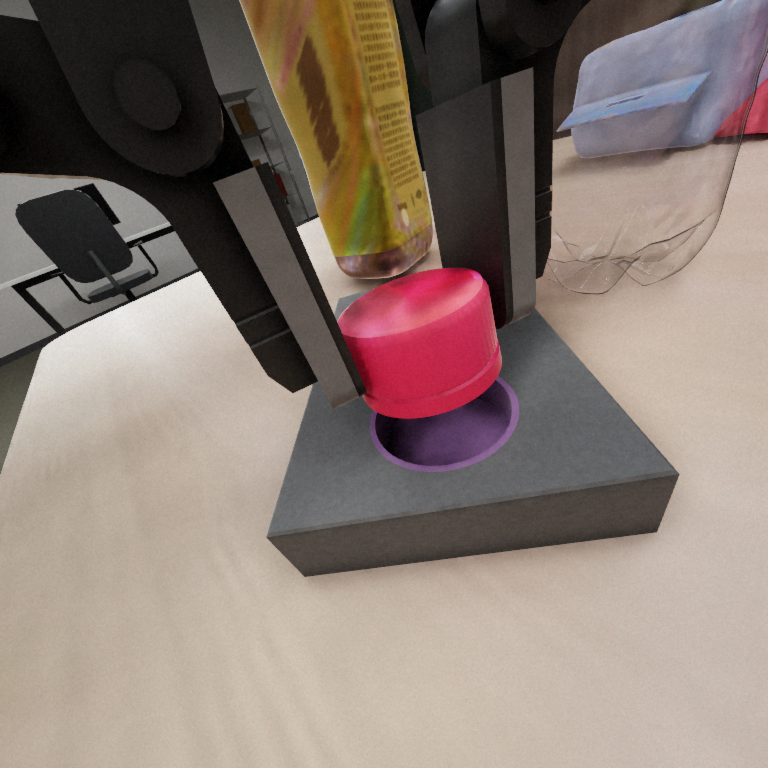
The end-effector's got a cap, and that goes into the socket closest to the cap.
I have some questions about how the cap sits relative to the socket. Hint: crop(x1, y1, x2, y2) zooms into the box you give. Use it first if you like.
crop(310, 210, 630, 530)
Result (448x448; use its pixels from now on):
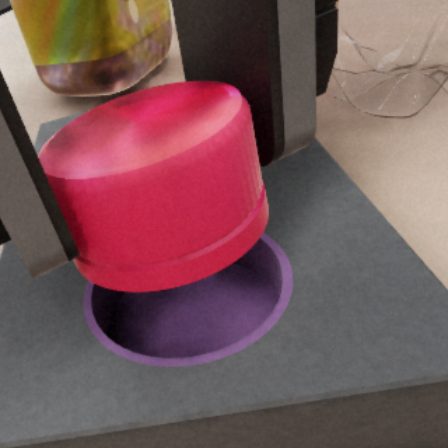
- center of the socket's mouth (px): (181, 279)
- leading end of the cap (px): (165, 224)
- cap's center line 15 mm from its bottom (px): (138, 134)
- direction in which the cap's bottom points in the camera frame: [0.31, 0.79, 0.53]
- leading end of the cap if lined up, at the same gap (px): (165, 216)
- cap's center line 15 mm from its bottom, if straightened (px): (142, 135)
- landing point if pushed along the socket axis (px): (181, 288)
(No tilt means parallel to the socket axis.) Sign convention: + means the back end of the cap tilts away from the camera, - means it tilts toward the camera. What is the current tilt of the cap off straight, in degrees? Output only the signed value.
+3
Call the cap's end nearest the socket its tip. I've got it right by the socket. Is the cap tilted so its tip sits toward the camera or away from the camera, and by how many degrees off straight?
Tip toward the camera, 3°
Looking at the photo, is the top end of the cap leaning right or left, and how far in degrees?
Left, 2°
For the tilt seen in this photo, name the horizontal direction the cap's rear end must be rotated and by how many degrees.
Right, 2°
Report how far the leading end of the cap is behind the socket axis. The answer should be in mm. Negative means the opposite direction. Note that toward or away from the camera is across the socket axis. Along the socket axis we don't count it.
-2.2
